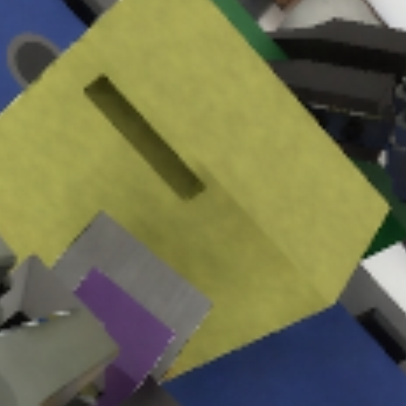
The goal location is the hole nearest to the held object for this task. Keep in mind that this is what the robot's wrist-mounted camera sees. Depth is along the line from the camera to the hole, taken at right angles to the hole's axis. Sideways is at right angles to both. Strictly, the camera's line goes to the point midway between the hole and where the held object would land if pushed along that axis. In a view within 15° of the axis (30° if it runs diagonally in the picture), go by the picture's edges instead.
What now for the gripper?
Tilt the held object's rear end 2° away from the viewer, pivoting on its leading end. Roll it 11° clockwise, as seen from its rear end. Shift the held object 15.5 mm to the left and 9.8 mm toward the viewer. Then guide it straight in.
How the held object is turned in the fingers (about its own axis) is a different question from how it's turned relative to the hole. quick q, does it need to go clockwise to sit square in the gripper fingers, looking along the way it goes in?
yes
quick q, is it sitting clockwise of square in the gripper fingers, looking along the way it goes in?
no
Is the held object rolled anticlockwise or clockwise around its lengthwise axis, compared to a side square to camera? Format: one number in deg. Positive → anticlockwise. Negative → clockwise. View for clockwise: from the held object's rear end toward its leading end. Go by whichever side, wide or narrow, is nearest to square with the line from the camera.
-3
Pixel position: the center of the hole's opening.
[144, 139]
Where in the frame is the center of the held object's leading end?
[152, 262]
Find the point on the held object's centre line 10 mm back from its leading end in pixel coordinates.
[127, 295]
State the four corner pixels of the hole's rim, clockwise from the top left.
[81, 91], [102, 72], [208, 188], [184, 203]
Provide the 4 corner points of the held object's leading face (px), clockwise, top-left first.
[102, 207], [216, 301], [200, 316], [89, 223]
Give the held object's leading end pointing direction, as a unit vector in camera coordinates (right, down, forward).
[0.47, -0.61, 0.64]
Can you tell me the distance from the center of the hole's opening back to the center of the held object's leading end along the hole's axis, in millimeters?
13.6
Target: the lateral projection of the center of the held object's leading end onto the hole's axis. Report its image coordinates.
[108, 181]
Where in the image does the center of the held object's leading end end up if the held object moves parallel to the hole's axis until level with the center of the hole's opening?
[185, 219]
